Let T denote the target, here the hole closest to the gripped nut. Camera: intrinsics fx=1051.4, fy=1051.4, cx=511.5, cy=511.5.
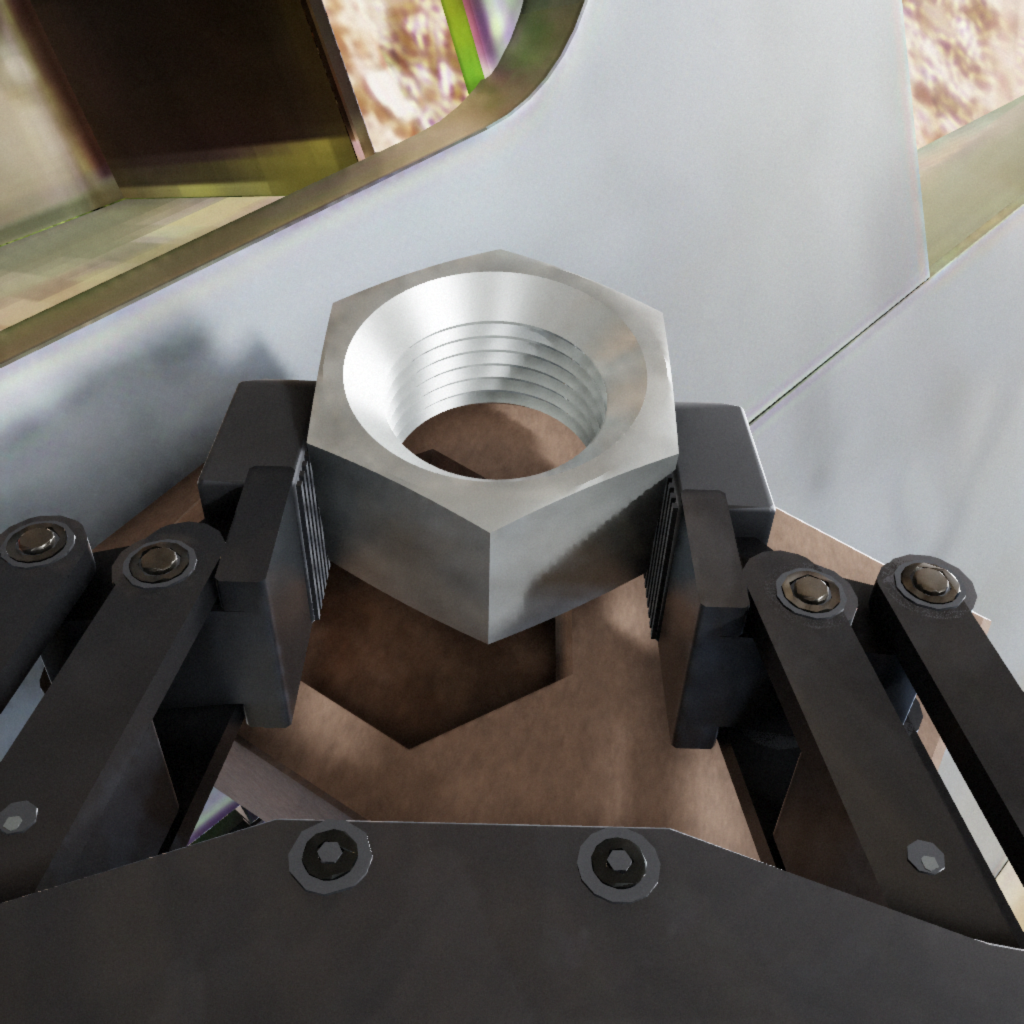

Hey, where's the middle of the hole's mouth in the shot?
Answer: (421, 584)
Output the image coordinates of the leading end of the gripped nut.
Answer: (493, 497)
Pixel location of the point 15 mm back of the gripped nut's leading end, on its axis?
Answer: (495, 397)
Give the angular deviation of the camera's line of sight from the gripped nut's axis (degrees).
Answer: 40 degrees
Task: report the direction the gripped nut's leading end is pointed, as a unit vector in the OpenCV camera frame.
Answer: [-0.03, 0.63, 0.78]
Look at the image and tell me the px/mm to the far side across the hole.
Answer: 7.7
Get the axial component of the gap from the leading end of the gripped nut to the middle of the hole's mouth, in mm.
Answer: 9.2 mm
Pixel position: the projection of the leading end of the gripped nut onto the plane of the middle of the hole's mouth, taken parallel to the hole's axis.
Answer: (484, 544)
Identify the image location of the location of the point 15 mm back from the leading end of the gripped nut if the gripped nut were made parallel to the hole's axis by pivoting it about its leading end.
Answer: (510, 405)
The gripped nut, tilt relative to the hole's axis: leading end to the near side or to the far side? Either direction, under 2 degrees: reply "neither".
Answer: Near side
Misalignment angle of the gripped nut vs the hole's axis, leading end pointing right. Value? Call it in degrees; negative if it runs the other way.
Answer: 6
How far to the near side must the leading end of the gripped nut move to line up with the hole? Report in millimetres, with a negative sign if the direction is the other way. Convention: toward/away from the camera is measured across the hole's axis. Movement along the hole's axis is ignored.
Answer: 6.5
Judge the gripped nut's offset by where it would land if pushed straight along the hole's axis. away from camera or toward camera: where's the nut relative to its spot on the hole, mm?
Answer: away from camera, 6.5 mm
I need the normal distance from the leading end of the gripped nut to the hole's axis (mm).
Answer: 9.0 mm
